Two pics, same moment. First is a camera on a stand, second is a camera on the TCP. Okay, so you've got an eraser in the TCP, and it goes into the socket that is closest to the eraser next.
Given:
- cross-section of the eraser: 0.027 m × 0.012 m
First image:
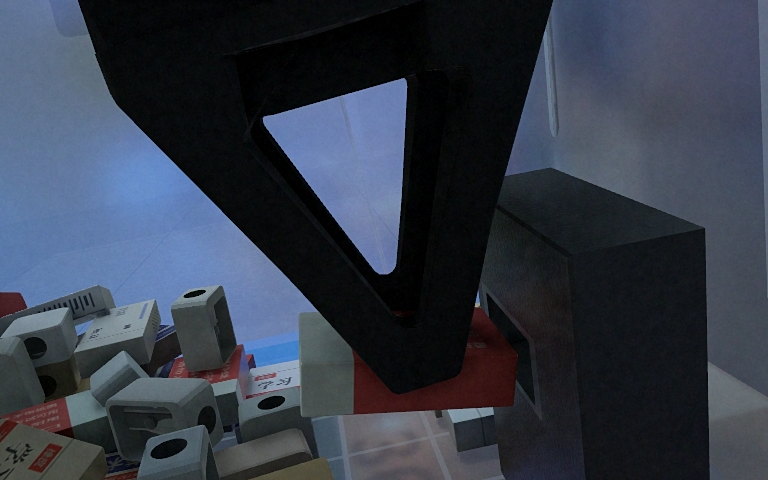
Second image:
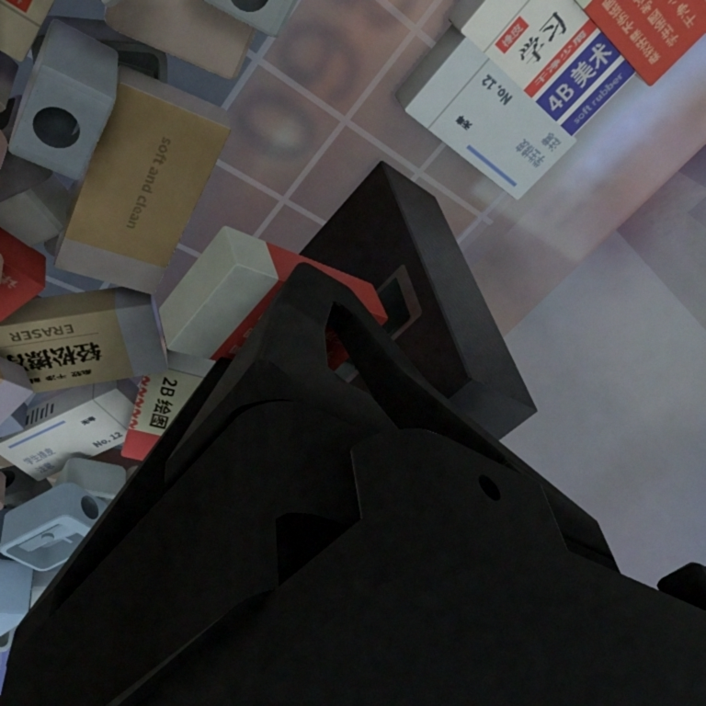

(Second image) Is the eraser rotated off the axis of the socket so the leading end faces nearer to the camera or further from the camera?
Further
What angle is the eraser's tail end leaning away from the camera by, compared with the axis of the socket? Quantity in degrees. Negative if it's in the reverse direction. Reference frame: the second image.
-8.7
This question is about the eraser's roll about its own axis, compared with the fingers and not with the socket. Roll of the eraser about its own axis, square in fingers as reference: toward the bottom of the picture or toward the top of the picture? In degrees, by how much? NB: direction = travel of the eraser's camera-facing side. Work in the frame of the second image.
1.6° down
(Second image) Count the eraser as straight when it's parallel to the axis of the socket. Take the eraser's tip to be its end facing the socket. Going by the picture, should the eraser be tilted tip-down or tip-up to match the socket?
tip-down
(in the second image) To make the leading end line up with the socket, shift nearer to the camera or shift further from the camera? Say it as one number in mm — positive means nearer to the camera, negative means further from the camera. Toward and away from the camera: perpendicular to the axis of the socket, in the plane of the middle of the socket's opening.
1.5
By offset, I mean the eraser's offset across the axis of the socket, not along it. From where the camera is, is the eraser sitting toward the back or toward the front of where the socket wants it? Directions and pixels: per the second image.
back
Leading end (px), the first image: (496, 352)
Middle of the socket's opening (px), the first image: (508, 344)
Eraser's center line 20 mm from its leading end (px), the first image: (409, 356)
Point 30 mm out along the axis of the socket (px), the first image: (380, 371)
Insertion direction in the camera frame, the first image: [0.98, -0.19, 0.09]
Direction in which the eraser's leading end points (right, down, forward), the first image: [0.99, -0.01, 0.14]
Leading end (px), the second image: (346, 335)
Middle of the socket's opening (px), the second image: (363, 335)
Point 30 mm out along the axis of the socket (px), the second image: (264, 288)
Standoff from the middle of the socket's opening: 3.6 mm
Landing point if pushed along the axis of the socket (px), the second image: (356, 340)
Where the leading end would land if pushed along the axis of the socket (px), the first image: (512, 349)
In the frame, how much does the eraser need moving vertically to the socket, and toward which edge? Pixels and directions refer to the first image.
1.3 mm, toward the top edge
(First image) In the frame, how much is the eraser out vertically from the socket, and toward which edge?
1.3 mm, toward the bottom edge
